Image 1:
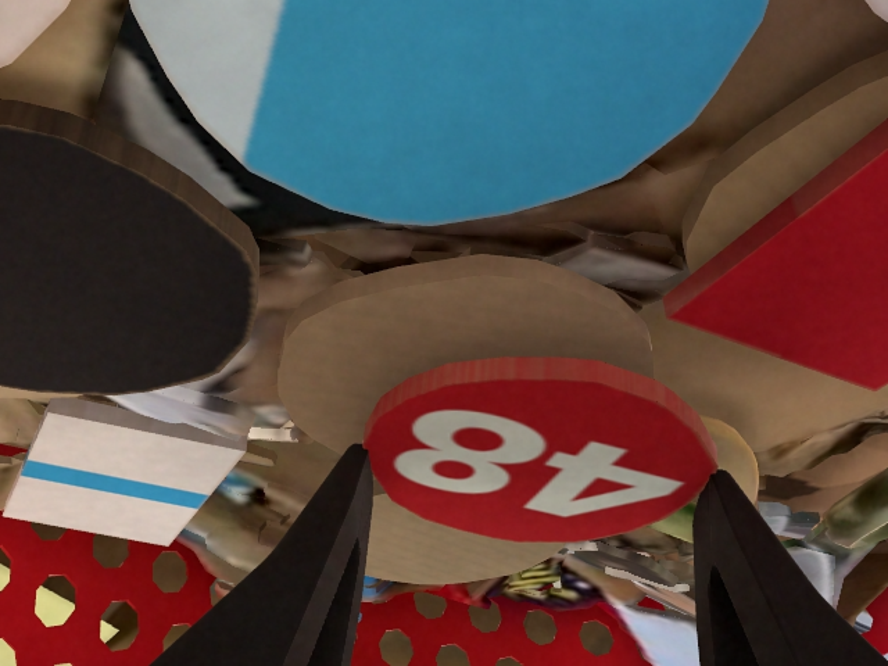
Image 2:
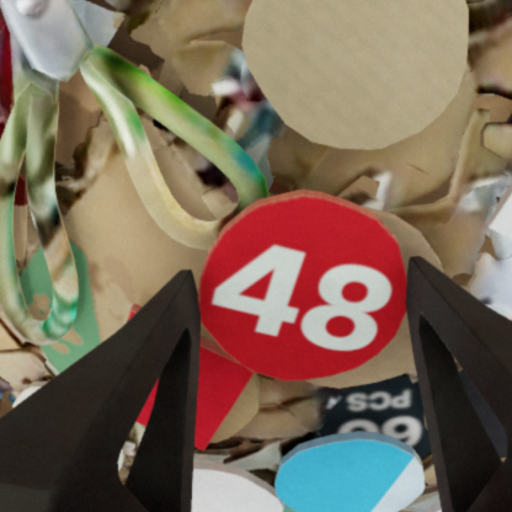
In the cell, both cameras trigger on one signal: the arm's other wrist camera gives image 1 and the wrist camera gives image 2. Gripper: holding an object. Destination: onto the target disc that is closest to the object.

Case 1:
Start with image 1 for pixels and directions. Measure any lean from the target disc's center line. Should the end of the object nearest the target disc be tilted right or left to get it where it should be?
left
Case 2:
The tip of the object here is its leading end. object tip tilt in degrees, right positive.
6
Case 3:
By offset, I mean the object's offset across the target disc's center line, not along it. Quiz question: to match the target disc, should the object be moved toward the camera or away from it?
Toward it
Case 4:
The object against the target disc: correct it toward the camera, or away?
toward the camera
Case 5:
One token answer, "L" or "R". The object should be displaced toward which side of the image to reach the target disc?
L
